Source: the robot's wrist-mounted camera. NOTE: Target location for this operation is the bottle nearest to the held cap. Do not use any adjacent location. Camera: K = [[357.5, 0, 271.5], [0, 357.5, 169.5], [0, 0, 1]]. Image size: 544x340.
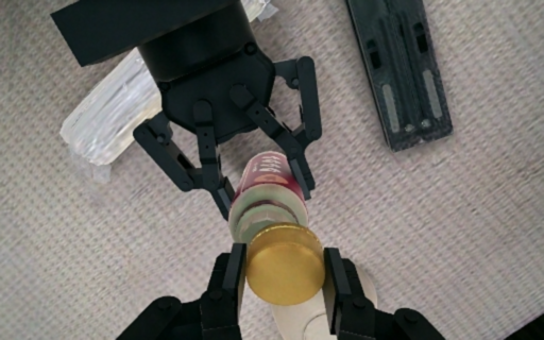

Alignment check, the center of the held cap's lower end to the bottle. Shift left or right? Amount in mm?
9.7 mm left
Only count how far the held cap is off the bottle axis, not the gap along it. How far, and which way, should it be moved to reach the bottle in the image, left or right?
9.7 mm left
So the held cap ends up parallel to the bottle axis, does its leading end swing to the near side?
no
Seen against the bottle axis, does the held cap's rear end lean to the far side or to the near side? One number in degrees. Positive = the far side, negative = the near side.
12
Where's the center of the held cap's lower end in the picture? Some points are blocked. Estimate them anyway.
(285, 253)
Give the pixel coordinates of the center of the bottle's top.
(267, 247)
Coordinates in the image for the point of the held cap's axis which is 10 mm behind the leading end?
(285, 266)
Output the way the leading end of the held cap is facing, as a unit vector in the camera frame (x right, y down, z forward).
[0.03, -0.42, 0.91]
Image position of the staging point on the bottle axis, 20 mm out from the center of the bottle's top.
(266, 264)
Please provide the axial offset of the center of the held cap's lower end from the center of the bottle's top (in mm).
8.5
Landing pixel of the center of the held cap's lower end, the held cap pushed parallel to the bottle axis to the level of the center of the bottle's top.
(284, 246)
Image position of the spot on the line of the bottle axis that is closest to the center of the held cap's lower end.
(266, 253)
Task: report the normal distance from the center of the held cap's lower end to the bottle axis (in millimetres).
9.7
